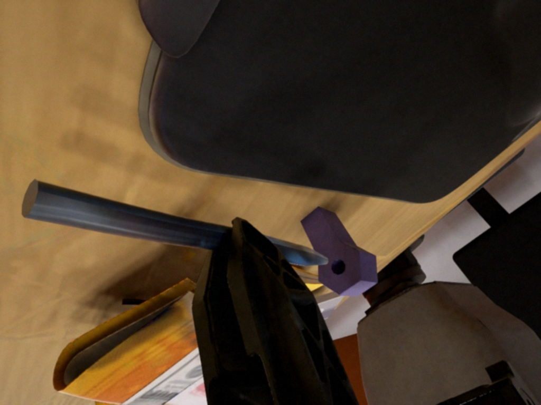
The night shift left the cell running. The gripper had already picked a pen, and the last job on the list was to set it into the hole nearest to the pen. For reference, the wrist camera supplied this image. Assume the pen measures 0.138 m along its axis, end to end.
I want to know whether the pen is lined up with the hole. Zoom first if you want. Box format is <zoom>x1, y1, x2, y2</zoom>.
<zoom>280, 220, 380, 320</zoom>
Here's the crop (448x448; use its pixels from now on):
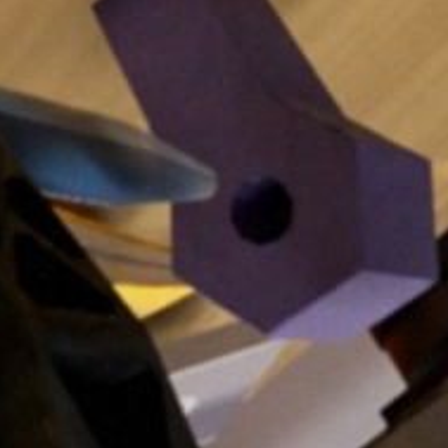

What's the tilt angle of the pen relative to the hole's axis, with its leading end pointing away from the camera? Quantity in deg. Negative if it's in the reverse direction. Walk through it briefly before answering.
Leading end at (202, 182)
30 mm back along its center line: (49, 152)
If it were straight, that would be at (54, 153)
The difference has a component of 4.7 px away from the camera
At about 7.69 px/mm, that's 4.7 / 7.69 = 0.6 mm
Its tail end leans asin(0.6 / 30) = 1° that way, so its leading end points toward the camera
Answer: -1

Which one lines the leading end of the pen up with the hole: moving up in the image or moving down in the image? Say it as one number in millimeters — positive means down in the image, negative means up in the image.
2.1

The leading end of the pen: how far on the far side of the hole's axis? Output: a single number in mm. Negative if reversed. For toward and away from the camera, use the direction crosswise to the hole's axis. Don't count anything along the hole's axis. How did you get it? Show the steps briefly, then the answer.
Leading end at (202, 182), hole at (261, 210)
Gap along the axis ≈ 23.1 mm
Pushed straight in, it lands at (295, 200)
Its miss has a component of 32.2 px toward the camera
Scale that way ≈ 6.92 px/mm
Offset = 32.2 / 6.92 = 4.7 mm
Answer: -4.7
